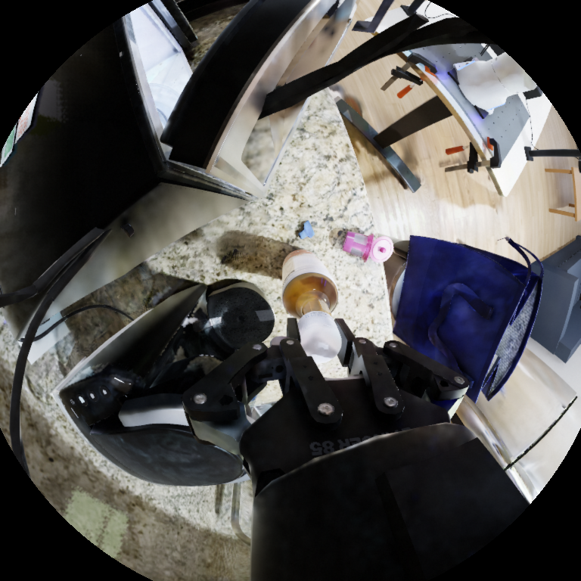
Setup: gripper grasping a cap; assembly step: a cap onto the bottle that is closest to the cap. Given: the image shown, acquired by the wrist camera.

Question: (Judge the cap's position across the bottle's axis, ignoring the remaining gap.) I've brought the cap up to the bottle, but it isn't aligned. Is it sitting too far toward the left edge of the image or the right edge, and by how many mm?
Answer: The left edge, 4 mm
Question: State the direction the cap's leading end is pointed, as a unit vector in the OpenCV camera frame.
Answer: [0.02, -0.26, 0.96]
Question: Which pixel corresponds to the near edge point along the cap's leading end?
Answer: (310, 311)
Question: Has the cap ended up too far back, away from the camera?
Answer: No
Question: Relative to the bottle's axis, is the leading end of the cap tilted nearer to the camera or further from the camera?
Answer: further
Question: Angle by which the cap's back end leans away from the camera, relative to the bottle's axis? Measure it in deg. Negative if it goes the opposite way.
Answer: -6
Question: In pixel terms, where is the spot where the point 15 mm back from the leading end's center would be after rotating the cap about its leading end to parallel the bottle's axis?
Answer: (319, 340)
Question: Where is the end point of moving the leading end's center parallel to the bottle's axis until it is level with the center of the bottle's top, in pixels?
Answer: (310, 309)
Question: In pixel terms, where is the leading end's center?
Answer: (316, 329)
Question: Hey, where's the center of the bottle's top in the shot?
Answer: (319, 321)
